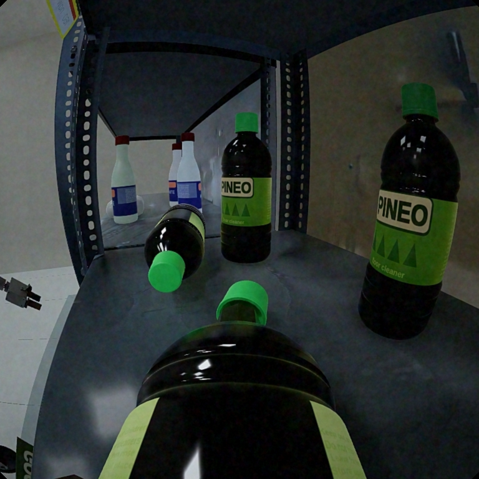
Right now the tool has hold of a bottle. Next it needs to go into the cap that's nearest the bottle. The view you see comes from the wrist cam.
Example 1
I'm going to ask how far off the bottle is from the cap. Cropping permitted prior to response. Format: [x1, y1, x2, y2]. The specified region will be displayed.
[130, 250, 330, 450]
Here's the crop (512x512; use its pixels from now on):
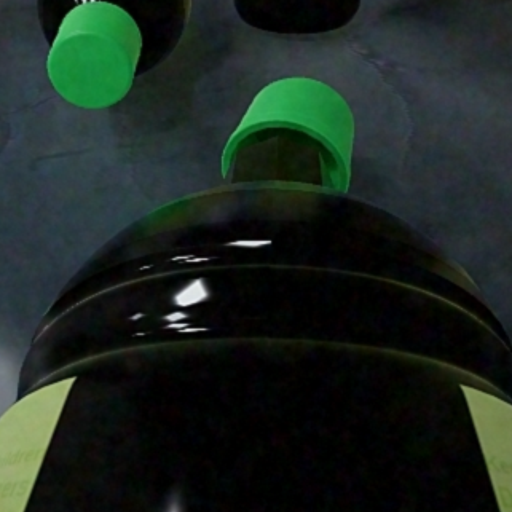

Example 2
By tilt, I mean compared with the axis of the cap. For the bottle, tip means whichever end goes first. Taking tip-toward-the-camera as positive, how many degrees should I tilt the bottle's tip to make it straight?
7 degrees

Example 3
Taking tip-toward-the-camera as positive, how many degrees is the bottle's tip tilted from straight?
-7 degrees

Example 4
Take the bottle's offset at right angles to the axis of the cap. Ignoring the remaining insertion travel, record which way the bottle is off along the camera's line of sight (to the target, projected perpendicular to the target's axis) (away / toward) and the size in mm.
Toward, 1.5 mm

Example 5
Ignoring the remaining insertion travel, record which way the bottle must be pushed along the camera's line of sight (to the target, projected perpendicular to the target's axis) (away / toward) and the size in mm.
Away, 1.5 mm
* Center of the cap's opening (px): (283, 175)
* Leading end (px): (277, 184)
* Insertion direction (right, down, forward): [0.20, -0.27, 0.94]
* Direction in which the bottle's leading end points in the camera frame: [0.01, -0.20, 0.98]
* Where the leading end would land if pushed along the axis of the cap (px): (283, 169)
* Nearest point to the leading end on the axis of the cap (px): (278, 190)
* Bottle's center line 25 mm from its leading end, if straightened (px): (251, 259)
